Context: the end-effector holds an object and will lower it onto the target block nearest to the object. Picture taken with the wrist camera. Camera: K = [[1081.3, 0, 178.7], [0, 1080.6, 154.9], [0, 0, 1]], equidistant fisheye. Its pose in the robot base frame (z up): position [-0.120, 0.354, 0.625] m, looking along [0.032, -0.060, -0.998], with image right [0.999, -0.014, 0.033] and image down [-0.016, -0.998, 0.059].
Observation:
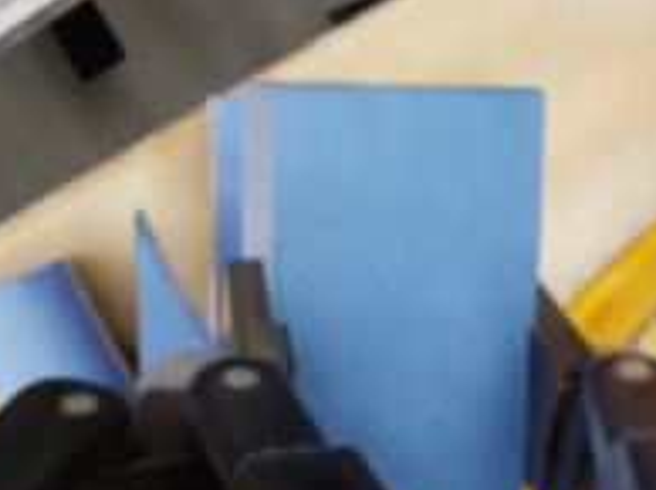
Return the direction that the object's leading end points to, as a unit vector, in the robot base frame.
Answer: [0.04, 0.01, -1.00]
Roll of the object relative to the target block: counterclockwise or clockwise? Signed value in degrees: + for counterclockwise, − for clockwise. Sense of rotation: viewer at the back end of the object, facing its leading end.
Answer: -1
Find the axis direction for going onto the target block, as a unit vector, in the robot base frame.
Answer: [0.00, 0.00, -1.00]
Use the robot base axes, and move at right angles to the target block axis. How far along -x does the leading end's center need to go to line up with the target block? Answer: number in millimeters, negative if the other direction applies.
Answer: 0.4
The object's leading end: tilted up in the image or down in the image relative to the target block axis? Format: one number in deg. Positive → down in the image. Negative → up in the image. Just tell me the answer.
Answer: -1
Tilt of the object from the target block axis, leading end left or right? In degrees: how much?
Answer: 2° right
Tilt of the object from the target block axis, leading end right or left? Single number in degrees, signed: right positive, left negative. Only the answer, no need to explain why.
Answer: 2
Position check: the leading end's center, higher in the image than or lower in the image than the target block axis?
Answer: Higher
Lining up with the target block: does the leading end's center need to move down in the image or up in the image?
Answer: Down
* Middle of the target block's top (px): (285, 236)
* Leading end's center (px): (332, 268)
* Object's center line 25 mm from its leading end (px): (351, 293)
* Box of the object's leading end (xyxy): [239, 81, 425, 446]
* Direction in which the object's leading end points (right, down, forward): [0.00, -0.07, 1.00]
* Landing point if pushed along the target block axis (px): (286, 225)
